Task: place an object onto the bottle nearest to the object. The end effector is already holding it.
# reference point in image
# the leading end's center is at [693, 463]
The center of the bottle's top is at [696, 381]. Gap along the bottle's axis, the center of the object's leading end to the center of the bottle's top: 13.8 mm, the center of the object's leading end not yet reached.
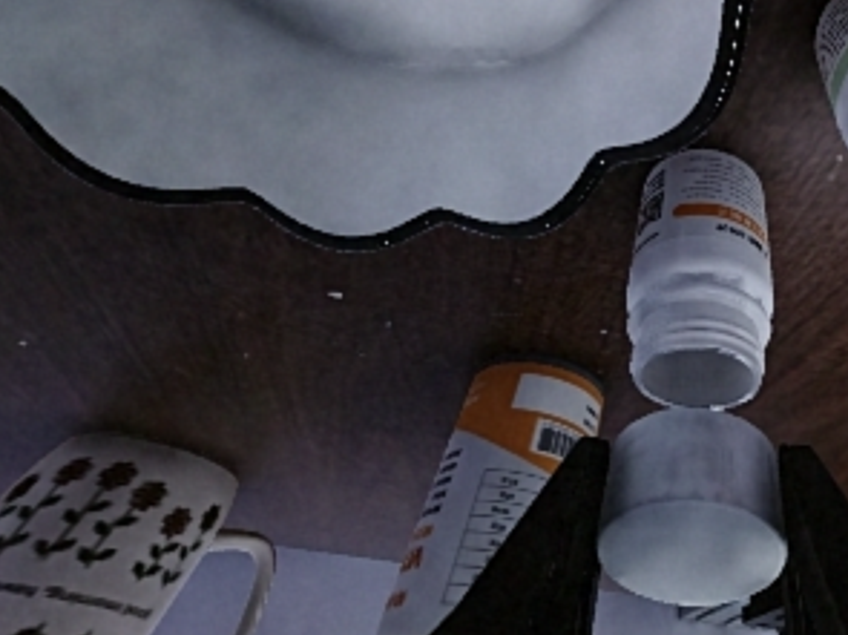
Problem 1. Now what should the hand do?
Tilt the object's tail end 13° away from the viewer, pivoting on its leading end. Move the object 3.0 mm toward the viewer. Then push it straight on.
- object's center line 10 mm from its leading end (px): [691, 523]
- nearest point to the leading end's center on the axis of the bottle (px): [694, 457]
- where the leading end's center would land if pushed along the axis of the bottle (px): [696, 389]
